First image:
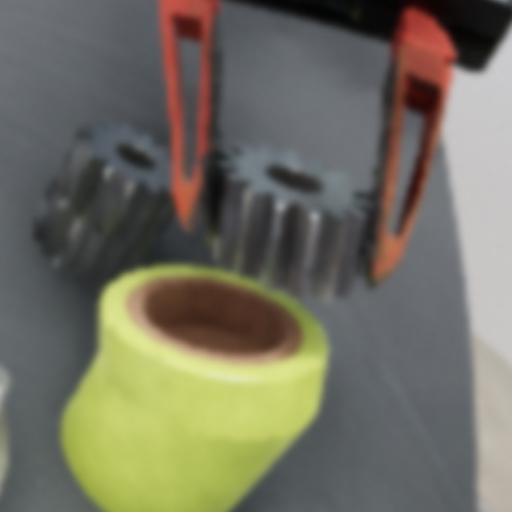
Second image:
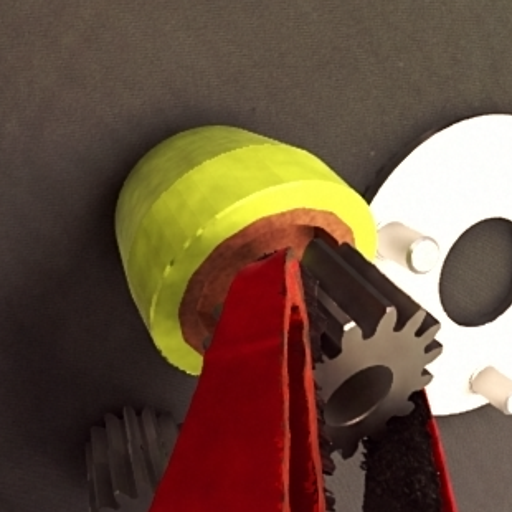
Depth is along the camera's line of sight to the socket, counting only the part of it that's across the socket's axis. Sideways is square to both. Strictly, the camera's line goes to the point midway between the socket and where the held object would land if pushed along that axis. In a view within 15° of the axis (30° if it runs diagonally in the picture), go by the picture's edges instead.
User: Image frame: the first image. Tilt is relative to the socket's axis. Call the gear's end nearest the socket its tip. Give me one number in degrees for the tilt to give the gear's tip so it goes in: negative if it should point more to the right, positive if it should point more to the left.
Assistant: -4°
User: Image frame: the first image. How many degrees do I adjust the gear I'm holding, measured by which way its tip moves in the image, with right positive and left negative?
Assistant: 4°
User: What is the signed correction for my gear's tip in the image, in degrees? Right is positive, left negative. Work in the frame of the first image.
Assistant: 4°
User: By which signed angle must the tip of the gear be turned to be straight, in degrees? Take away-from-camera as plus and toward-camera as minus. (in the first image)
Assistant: -3°
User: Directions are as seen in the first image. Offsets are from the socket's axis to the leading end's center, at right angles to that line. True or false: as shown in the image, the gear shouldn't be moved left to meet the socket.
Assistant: False
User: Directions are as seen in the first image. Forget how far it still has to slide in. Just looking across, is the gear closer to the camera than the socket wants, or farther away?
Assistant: closer
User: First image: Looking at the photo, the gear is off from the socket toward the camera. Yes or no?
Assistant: Yes
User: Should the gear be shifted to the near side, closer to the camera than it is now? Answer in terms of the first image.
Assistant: No
